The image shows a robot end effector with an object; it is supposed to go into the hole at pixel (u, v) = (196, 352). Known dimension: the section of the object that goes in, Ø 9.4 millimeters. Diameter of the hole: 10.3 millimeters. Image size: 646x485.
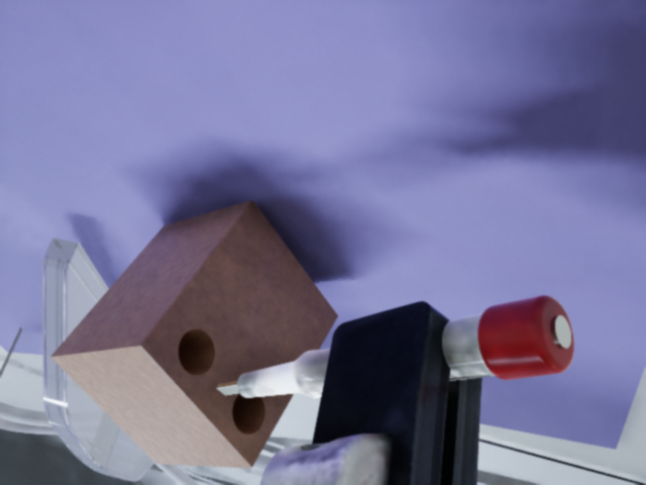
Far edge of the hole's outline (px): (214, 351)
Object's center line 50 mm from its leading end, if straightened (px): (405, 380)
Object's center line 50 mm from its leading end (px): (399, 359)
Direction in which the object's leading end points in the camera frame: [-0.72, 0.23, 0.65]
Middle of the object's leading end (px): (221, 389)
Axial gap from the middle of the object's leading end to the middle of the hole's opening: 4.8 mm
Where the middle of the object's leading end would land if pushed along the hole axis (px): (207, 390)
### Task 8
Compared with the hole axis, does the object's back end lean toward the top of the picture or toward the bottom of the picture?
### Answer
Up
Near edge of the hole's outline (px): (178, 353)
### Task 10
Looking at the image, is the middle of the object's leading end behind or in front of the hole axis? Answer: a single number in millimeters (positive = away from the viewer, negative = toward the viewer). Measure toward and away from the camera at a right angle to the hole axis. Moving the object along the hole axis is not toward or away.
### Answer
2.5
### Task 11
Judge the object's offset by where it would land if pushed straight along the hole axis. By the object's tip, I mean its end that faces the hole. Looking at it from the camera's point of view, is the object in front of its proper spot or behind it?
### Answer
behind
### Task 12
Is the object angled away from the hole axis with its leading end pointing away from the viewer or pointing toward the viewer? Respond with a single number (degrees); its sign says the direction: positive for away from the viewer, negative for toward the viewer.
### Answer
1
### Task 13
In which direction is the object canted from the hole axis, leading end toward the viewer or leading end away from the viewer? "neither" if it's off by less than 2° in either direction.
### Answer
neither
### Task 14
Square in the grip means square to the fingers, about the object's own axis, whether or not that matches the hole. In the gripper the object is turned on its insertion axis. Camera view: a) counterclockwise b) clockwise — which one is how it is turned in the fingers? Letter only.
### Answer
b
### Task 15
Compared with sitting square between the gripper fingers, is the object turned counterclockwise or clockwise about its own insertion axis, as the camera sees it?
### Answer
Clockwise
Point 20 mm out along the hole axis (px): (257, 345)
